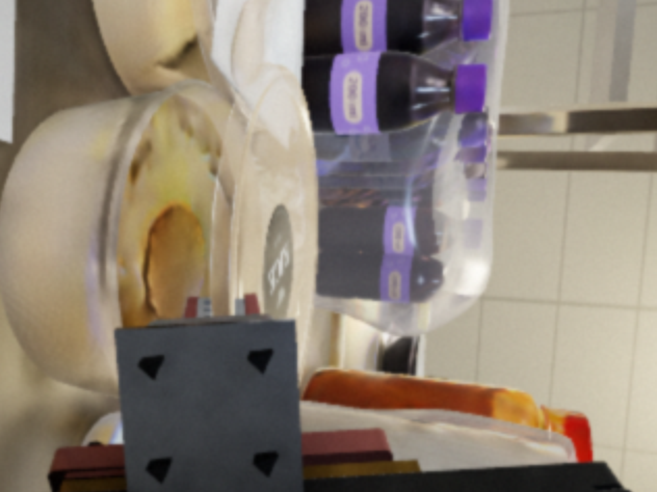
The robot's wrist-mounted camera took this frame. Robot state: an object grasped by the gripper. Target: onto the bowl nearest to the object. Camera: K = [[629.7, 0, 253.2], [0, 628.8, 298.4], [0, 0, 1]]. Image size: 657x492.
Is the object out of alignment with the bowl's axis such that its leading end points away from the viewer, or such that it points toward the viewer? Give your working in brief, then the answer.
If it were straight, the object would be seen about 71° from end-on
It's seen about 76° from end-on
Its tail end leans 76 - 71 = 5° away from the viewer, so its leading end points toward the viewer
So: toward
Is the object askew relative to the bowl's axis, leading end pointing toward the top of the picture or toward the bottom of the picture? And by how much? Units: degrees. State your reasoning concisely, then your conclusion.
Leading end at (271, 257)
10 mm back along its center line: (295, 258)
If it were straight, that would be at (294, 258)
The difference has a component of 0.2 px toward the top of the picture
At about 2.49 px/mm, that's 0.2 / 2.49 = 0.1 mm
Its tail end leans asin(0.1 / 10) = 1° that way, so its leading end points toward the bottom of the picture
So: 1 degree down
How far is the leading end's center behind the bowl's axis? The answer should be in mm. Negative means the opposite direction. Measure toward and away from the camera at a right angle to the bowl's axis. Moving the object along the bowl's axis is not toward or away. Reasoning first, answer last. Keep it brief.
Leading end at (271, 257), bowl at (207, 254)
Gap along the axis ≈ 32.4 mm
Pushed straight on, it lands at (199, 254)
Its miss has a component of 7.9 px toward the viewer
Scale that way ≈ 0.99 px/mm
Offset = 7.9 / 0.99 = 8.0 mm
So: -8.0
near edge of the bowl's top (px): (114, 249)
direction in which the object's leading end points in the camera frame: [-0.96, -0.06, 0.26]
